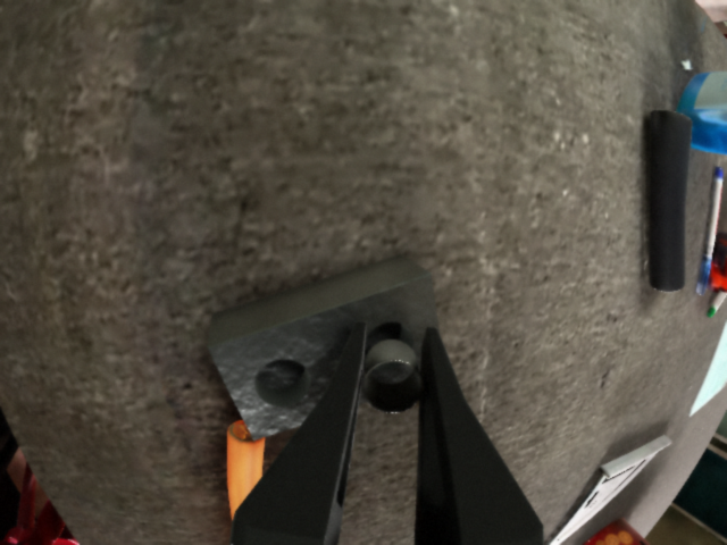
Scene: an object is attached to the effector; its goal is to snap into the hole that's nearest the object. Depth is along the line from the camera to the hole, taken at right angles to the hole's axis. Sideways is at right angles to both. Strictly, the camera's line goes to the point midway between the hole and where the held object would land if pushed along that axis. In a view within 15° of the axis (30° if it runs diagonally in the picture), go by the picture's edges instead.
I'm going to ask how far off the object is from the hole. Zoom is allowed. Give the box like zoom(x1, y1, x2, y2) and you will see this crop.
zoom(330, 320, 450, 440)
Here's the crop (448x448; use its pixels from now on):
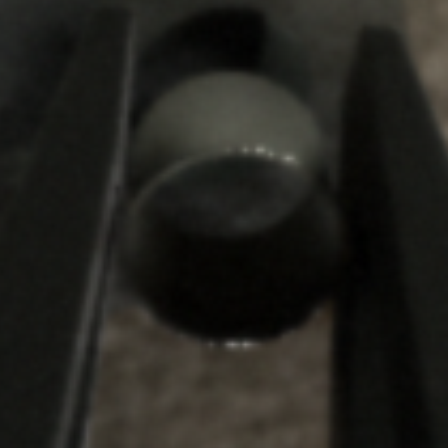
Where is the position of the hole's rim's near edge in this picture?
[164, 30]
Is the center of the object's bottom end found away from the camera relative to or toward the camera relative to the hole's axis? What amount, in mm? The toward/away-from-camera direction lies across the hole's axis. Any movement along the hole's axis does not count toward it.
away, 3.9 mm
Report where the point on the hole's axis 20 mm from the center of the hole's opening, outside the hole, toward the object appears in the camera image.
[296, 200]
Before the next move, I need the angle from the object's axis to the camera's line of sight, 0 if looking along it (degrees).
23.8°
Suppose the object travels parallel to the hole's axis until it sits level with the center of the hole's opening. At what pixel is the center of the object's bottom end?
[213, 140]
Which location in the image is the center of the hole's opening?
[216, 100]
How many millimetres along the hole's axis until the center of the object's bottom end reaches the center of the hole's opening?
3.8 mm
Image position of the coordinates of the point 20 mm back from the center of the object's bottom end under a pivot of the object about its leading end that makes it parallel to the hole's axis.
[308, 266]
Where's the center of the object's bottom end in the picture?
[227, 158]
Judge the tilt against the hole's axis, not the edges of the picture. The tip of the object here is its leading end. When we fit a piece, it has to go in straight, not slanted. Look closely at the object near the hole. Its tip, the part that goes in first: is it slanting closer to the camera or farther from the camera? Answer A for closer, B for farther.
B
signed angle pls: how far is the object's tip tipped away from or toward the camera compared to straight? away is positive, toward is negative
+17.6°
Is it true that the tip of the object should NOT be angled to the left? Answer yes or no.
no
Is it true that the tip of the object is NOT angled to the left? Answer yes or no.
yes
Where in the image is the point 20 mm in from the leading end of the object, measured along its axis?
[234, 248]
